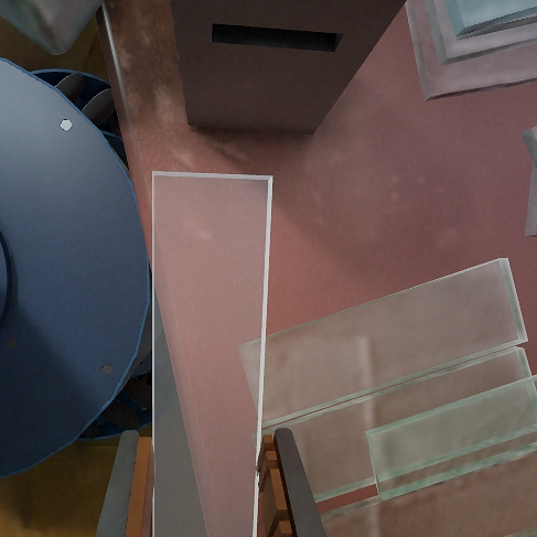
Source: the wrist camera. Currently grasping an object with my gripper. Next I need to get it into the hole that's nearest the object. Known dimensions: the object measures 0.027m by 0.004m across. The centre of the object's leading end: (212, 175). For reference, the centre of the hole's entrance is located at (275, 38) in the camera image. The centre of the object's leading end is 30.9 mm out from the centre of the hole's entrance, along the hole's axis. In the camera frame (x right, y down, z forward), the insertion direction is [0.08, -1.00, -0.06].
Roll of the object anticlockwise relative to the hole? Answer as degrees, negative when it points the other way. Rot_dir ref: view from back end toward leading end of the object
-5
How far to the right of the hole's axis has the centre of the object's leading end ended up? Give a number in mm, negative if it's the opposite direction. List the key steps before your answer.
Leading end at (212, 175), hole at (275, 38)
Gap along the axis ≈ 30.9 mm
Pushed straight in, it lands at (223, 35)
Its miss has a component of 51.5 px to the left
Scale that way ≈ 4.49 px/mm
Offset = 51.5 / 4.49 = 11.5 mm
Answer: -11.5
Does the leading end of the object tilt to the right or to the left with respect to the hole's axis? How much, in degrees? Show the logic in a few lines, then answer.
Leading end at (212, 175)
50 mm back along its center line: (207, 384)
If it were straight, that would be at (195, 389)
The difference has a component of 11.0 px to the right
At about 4.1 px/mm, that's 11.0 / 4.1 = 2.7 mm
Its back end leans asin(2.7 / 50) = 3° that way, so its leading end points to the left
Answer: 3 degrees left
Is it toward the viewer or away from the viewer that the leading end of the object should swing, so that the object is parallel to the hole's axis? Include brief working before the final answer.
Leading end at (212, 175)
50 mm back along its center line: (207, 384)
If it were straight, that would be at (195, 389)
The difference has a component of 5.4 px away from the viewer
At about 1.3 px/mm, that's 5.4 / 1.3 = 4.2 mm
Its back end leans asin(4.2 / 50) = 5° that way, so its leading end points toward the viewer
Answer: away
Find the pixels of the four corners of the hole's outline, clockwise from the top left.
(211, 23), (344, 33), (334, 52), (211, 42)
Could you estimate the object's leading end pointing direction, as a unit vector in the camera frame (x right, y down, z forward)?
[0.02, -0.99, -0.14]
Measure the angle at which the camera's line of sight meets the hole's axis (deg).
55
